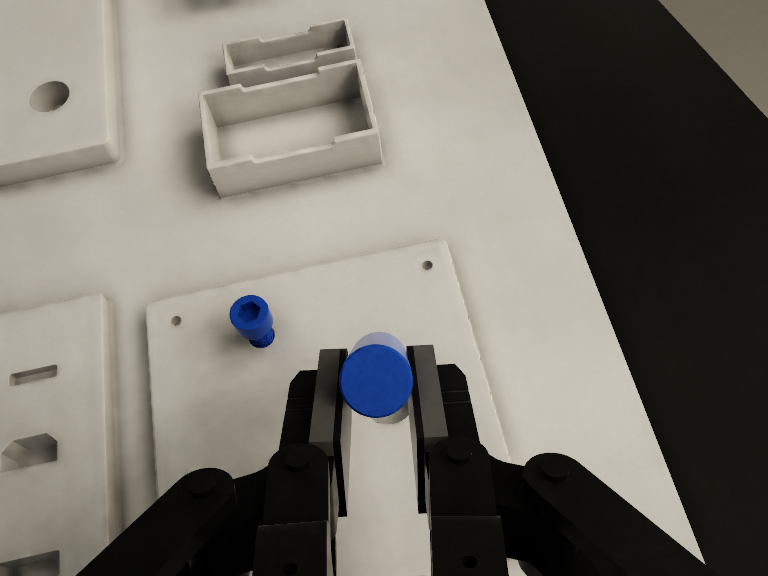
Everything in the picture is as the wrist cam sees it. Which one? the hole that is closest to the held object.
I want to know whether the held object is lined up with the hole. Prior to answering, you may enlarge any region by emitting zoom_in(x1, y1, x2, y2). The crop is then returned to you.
zoom_in(120, 180, 480, 540)
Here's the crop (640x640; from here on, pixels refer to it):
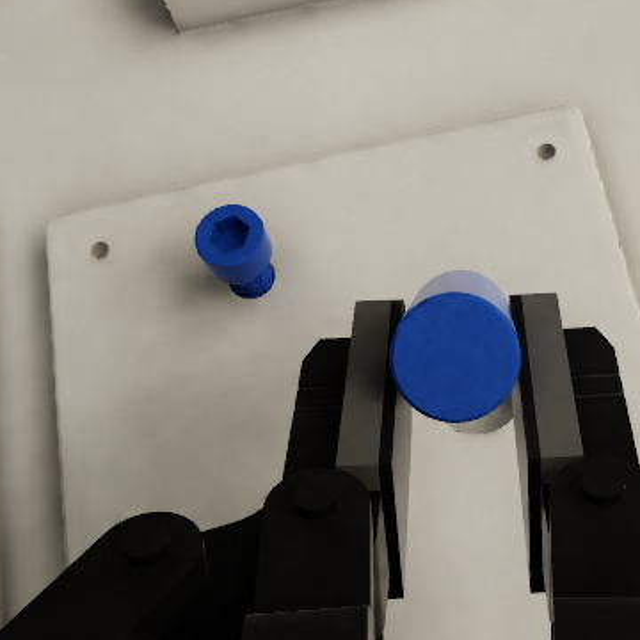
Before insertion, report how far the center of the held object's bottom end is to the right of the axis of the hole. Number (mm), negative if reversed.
-0.3
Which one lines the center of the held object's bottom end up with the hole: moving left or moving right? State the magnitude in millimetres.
right, 0.3 mm
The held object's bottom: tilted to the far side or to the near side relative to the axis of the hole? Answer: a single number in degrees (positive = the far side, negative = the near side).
28
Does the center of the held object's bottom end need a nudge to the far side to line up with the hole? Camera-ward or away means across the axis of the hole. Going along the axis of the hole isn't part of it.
yes
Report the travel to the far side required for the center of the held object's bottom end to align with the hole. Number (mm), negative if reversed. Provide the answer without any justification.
1.6
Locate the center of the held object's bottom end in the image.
(460, 320)
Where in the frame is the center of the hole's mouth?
(476, 388)
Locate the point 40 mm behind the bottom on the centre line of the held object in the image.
(456, 349)
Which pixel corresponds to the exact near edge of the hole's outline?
(486, 433)
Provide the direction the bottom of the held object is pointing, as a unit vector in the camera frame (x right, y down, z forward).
[0.01, 0.00, 1.00]
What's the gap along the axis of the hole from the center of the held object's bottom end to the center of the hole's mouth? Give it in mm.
35.9 mm
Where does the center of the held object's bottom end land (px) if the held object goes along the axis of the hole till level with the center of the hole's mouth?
(476, 396)
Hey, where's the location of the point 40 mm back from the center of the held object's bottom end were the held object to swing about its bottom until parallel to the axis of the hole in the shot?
(435, 204)
